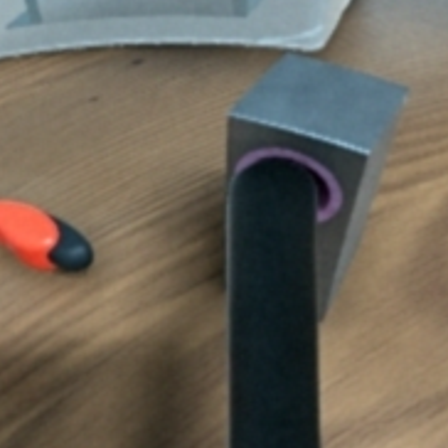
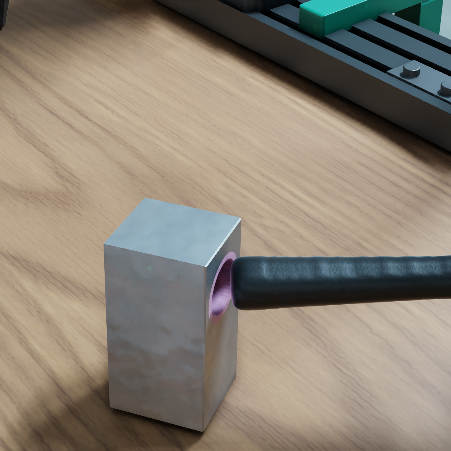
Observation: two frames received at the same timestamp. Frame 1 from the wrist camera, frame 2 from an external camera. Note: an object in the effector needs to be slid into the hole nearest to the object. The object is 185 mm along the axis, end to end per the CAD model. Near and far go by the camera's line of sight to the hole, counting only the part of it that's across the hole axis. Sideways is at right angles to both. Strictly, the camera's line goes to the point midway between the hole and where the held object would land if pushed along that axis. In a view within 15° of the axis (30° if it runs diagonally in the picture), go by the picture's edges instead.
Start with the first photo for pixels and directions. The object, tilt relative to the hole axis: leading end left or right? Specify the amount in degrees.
left, 20 degrees

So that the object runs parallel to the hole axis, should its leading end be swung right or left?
right

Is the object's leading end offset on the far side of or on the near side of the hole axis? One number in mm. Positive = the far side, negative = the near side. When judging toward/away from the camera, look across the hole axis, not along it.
-2.8

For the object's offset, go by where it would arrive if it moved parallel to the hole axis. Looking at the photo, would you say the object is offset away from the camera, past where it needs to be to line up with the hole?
No
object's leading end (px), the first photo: (272, 180)
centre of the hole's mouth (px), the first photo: (287, 187)
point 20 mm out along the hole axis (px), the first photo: (253, 239)
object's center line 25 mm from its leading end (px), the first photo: (272, 252)
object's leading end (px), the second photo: (230, 283)
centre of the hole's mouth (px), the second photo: (223, 287)
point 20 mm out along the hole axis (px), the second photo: (281, 300)
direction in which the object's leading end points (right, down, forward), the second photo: [-1.00, 0.03, 0.00]
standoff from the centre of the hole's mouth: 3.4 mm
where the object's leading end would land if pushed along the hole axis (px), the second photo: (220, 281)
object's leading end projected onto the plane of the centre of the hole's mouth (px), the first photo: (278, 172)

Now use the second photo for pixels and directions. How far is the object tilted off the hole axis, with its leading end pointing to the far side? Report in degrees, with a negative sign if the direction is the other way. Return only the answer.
-16
